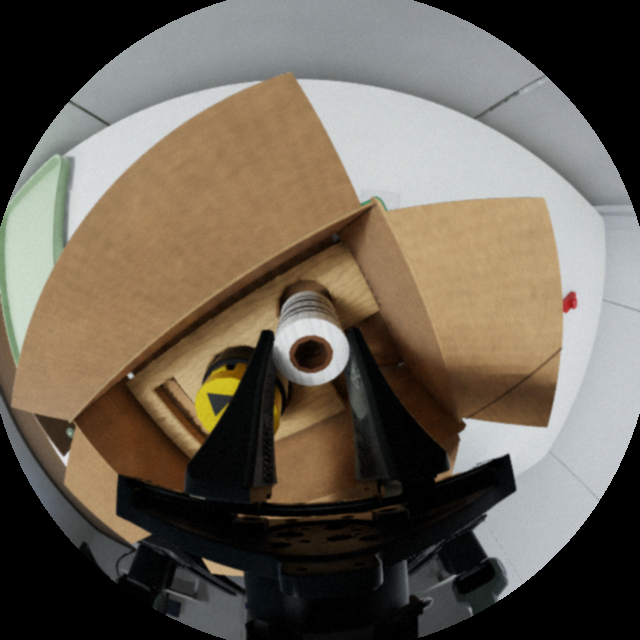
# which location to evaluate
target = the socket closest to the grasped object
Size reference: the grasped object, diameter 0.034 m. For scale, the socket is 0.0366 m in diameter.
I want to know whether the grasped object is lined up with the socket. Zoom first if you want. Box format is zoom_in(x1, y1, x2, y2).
zoom_in(250, 250, 370, 370)
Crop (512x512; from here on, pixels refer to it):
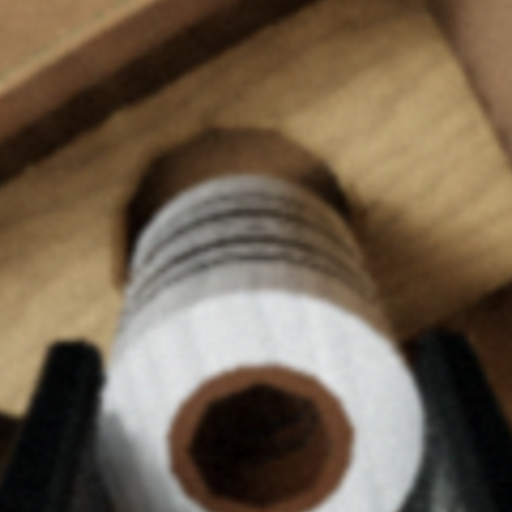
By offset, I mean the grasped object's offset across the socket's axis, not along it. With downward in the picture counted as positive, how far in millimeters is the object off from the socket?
+4.3 mm
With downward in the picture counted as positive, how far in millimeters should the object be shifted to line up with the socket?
-4.3 mm
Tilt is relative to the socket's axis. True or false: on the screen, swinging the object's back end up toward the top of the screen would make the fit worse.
False
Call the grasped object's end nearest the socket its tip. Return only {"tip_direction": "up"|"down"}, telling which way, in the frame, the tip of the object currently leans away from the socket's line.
{"tip_direction": "up"}
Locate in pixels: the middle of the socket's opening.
[239, 247]
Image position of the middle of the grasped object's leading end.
[247, 289]
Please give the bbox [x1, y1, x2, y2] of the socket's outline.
[114, 121, 364, 367]
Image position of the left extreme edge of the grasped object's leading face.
[130, 291]
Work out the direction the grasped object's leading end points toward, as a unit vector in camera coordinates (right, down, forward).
[-0.08, -0.36, 0.93]
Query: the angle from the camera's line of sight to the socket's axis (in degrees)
11
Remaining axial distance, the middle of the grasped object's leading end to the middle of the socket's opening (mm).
Hard to tell from nearly end-on: roughly 6 to 22 mm. A look from the side would help.
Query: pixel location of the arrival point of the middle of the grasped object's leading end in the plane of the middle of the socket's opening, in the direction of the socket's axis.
[245, 275]
